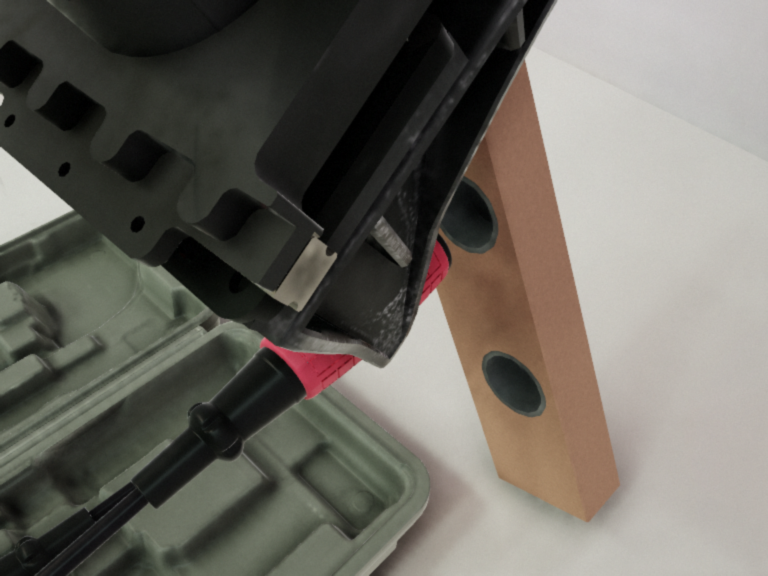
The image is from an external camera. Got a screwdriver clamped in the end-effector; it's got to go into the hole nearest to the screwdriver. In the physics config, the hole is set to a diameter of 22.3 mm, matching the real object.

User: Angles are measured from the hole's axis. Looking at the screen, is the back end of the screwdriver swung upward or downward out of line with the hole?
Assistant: downward
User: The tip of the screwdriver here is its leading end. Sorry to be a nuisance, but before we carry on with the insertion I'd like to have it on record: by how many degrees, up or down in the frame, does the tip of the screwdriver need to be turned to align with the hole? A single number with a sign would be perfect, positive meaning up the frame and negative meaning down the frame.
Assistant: -6°
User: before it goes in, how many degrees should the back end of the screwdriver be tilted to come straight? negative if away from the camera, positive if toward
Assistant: +4°
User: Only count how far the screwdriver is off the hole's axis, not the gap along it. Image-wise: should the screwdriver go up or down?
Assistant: Up
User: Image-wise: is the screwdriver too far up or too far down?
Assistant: Too far down
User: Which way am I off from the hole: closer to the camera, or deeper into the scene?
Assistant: Deeper into the scene.
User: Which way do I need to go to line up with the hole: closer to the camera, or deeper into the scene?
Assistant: Closer to the camera.
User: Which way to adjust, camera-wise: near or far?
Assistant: Near.
